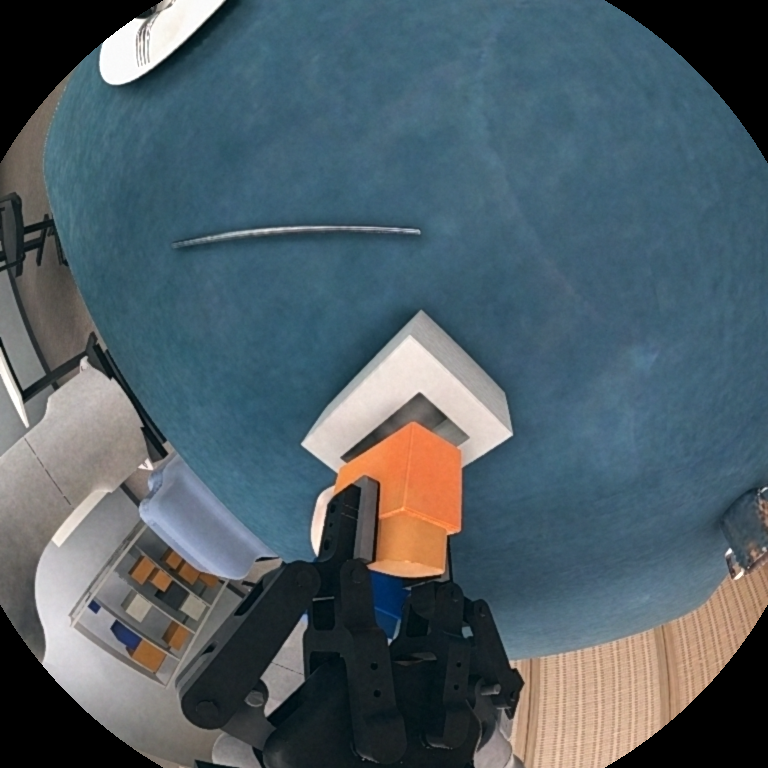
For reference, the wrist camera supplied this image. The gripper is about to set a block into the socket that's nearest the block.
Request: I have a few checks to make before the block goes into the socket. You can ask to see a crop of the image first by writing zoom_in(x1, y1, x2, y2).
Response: zoom_in(310, 360, 570, 620)
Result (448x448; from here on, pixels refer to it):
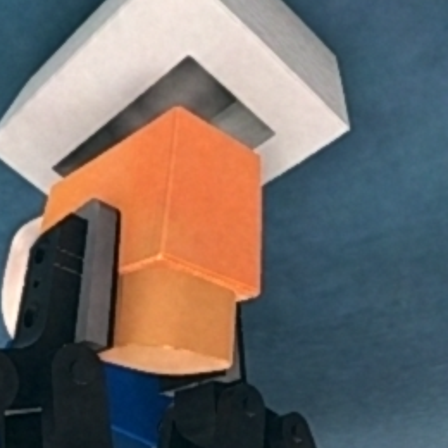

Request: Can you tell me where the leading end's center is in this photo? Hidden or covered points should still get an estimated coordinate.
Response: [146, 174]

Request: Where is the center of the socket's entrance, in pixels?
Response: [154, 154]

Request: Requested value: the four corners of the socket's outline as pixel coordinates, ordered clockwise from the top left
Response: [50, 168], [188, 54], [276, 133], [129, 227]

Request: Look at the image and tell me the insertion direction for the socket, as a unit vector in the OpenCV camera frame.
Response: [0.23, -0.48, 0.85]

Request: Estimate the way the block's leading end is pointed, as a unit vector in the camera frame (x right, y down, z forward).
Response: [0.14, -0.69, 0.71]

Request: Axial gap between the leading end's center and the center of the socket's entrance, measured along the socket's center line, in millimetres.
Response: 9.7 mm

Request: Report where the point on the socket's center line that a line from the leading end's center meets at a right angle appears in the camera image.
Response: [148, 175]

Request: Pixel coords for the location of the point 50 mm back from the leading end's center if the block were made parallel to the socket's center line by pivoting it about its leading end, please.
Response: [102, 319]

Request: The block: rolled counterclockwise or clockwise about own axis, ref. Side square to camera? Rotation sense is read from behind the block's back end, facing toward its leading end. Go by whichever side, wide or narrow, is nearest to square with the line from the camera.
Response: clockwise

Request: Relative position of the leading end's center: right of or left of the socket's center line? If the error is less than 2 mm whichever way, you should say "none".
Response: none

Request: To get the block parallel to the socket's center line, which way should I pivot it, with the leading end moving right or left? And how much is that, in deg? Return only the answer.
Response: right, 7 degrees

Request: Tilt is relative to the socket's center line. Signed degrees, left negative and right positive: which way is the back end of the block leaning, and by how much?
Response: +7°

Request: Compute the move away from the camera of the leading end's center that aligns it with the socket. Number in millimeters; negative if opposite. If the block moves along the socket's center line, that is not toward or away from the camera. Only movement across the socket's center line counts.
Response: 0.2

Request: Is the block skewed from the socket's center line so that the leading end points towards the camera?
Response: yes
